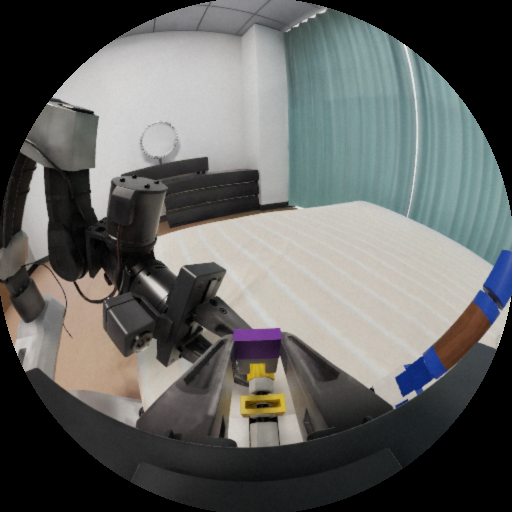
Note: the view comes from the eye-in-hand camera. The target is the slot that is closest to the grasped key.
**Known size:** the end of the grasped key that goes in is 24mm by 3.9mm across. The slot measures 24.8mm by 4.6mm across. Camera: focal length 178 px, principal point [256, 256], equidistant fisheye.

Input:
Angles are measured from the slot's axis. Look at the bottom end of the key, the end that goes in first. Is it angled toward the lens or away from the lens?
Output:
toward
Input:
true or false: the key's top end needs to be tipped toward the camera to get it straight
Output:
true
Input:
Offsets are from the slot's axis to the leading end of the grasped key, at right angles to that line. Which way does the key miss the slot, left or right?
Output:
left
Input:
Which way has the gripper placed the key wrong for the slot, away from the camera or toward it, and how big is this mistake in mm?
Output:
Away from the camera, 18.6 mm.
